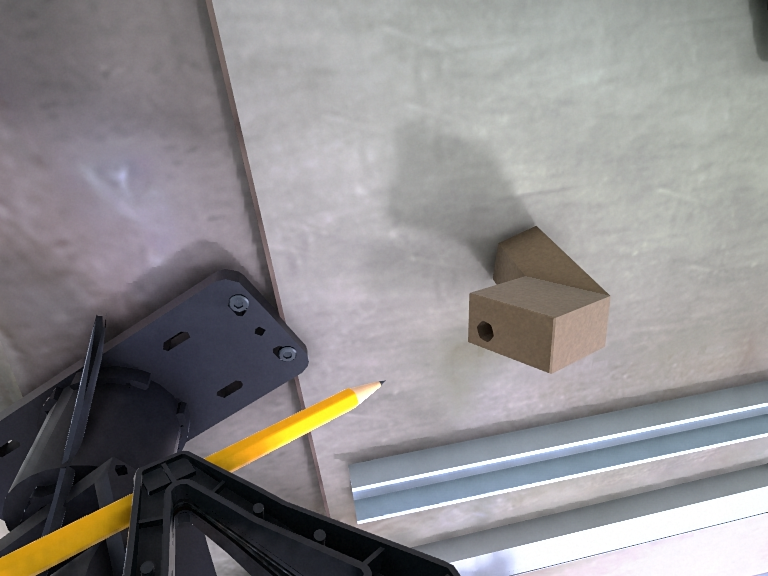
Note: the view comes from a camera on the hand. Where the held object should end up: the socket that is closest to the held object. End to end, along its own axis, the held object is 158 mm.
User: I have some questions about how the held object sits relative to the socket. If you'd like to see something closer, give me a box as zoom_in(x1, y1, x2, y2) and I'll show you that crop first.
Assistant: zoom_in(280, 230, 520, 470)
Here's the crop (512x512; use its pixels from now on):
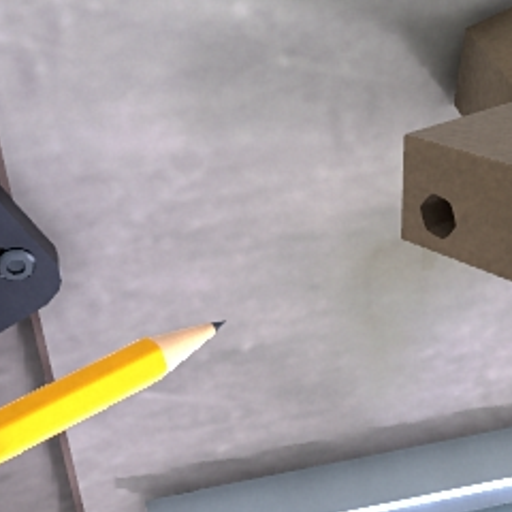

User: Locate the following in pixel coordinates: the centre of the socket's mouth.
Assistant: (437, 216)

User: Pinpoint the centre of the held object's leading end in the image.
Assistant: (226, 320)

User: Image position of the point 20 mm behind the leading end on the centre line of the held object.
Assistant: (133, 368)

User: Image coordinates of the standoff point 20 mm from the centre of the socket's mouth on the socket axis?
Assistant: (365, 243)

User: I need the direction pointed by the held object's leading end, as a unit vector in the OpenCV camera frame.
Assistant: [0.73, -0.26, 0.63]

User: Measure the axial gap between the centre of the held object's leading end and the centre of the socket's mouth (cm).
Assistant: 5.14

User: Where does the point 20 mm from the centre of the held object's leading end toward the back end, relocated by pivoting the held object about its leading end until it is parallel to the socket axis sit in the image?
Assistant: (127, 359)

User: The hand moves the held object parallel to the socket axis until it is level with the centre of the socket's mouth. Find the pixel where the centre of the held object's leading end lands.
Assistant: (430, 240)

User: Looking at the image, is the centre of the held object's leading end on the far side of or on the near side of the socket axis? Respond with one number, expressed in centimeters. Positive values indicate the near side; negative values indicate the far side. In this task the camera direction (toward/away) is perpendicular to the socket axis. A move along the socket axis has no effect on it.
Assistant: -0.43

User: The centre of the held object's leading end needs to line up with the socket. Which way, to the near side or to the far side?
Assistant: Near side

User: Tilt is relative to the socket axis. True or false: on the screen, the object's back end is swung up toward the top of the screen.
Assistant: False

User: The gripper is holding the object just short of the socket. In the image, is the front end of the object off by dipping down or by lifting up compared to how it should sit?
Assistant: up

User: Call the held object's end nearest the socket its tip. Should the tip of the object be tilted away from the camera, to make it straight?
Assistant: No

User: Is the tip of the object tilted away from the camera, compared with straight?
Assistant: Yes
